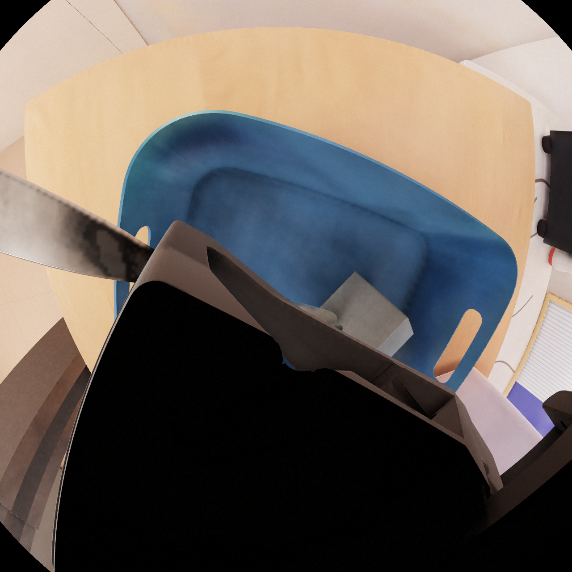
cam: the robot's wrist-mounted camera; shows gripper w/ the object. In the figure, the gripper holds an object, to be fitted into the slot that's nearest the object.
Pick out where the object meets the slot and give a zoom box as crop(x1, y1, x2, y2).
crop(290, 280, 390, 380)
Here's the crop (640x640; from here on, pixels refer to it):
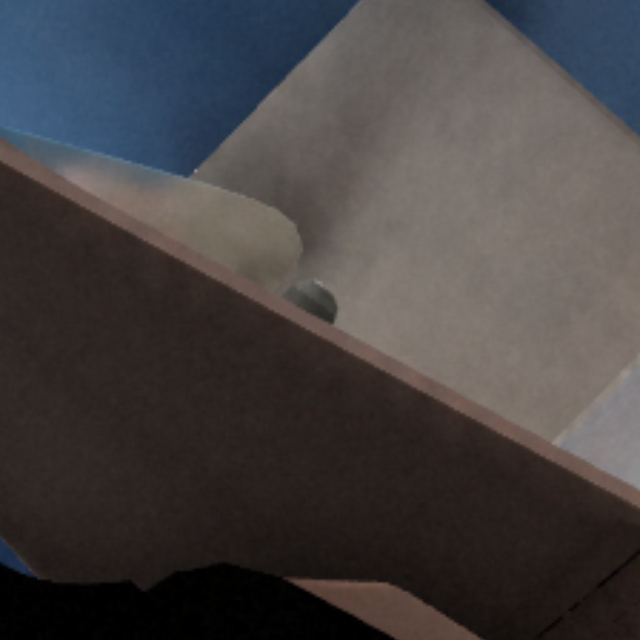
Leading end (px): (266, 281)
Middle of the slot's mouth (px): (268, 349)
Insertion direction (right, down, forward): [0.53, 0.39, 0.76]
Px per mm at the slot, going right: 9.8
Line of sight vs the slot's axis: 26°
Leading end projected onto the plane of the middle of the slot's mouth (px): (269, 283)
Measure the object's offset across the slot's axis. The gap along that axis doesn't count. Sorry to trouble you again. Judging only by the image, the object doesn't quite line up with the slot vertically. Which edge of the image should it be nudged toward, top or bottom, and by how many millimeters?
Bottom, 6.5 mm
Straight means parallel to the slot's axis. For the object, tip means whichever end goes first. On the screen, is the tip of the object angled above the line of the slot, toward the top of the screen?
Yes
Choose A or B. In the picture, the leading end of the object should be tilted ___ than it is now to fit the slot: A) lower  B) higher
A
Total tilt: 9°
